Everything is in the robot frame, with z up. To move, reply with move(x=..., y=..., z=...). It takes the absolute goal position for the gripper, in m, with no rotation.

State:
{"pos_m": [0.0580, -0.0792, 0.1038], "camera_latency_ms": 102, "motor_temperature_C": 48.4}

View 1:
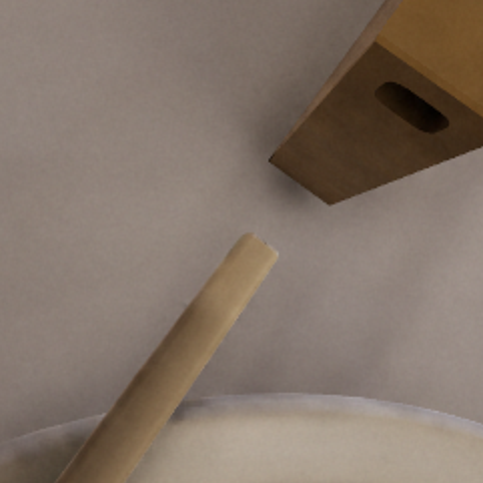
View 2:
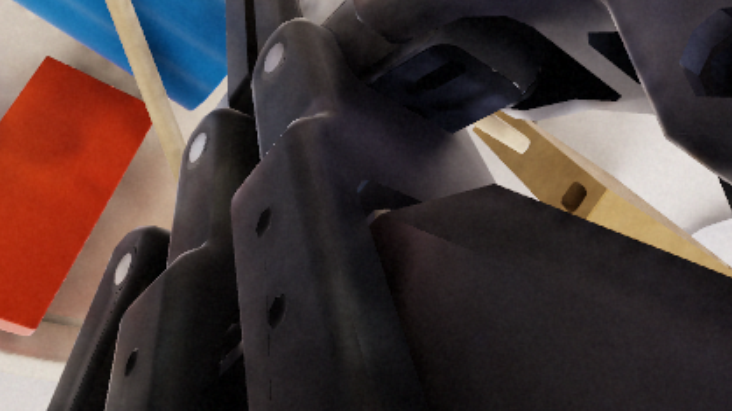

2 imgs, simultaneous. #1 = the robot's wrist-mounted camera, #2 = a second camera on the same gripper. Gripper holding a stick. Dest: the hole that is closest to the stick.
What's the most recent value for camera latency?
102 ms
